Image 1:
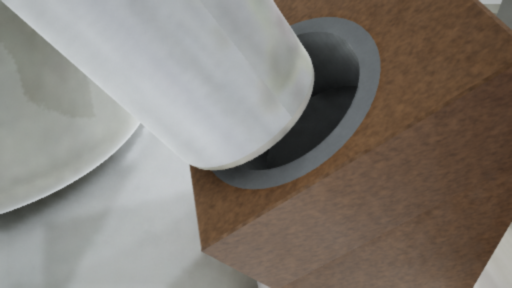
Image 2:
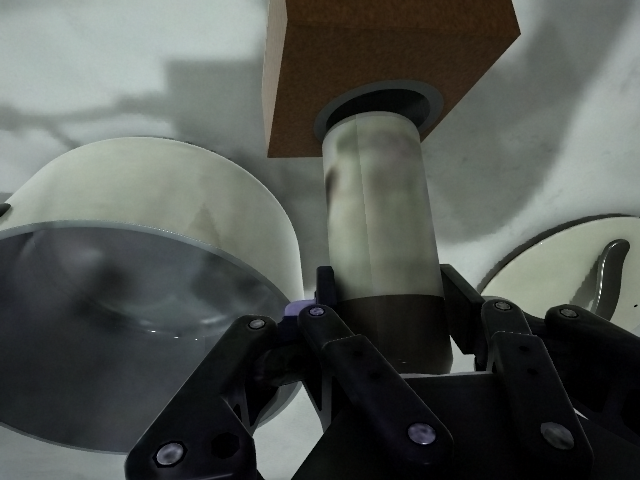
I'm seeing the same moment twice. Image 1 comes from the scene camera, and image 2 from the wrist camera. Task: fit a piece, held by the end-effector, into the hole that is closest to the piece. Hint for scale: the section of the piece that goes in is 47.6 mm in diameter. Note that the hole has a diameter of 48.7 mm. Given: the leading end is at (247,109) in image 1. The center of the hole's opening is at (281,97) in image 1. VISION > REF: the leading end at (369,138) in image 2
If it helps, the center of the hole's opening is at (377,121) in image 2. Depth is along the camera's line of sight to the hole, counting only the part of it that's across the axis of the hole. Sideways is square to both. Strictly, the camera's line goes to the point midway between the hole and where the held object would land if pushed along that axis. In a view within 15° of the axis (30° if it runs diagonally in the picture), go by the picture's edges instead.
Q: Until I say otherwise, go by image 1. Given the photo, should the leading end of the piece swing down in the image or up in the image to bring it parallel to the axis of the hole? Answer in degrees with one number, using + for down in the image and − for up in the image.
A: -5
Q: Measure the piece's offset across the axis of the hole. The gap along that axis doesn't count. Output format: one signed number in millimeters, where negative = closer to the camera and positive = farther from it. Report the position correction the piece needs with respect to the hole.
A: -4
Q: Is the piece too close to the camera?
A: No.
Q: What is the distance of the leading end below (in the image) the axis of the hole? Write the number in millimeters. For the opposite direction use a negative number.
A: 10
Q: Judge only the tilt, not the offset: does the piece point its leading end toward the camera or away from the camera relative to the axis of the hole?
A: toward
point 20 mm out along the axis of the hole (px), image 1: (241,54)
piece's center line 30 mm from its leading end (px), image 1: (183,35)
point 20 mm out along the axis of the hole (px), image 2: (383,161)
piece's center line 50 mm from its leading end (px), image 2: (377,235)
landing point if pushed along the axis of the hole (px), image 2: (368,132)
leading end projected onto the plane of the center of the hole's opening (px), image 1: (252,114)
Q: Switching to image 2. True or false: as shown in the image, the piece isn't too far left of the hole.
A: False
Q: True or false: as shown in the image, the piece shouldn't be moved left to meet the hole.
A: True
